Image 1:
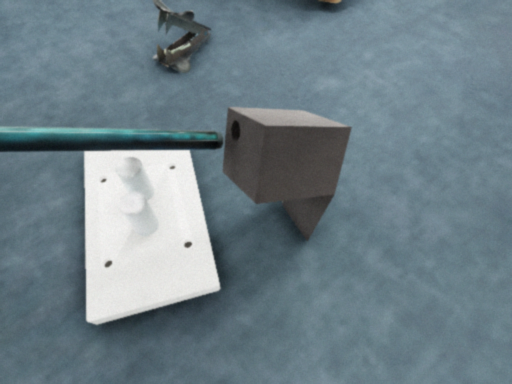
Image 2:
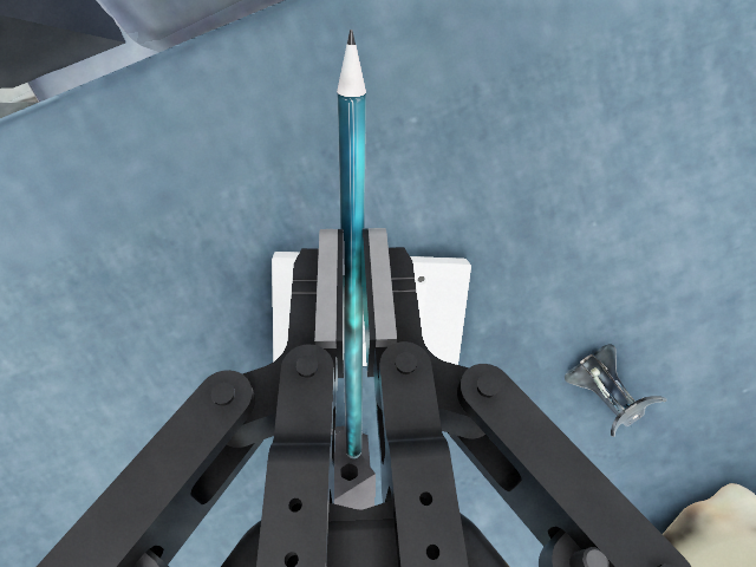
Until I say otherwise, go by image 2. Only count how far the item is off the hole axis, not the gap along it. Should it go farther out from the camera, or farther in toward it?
Farther in toward the camera, 7.4 mm.
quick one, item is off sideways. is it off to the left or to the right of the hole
to the right
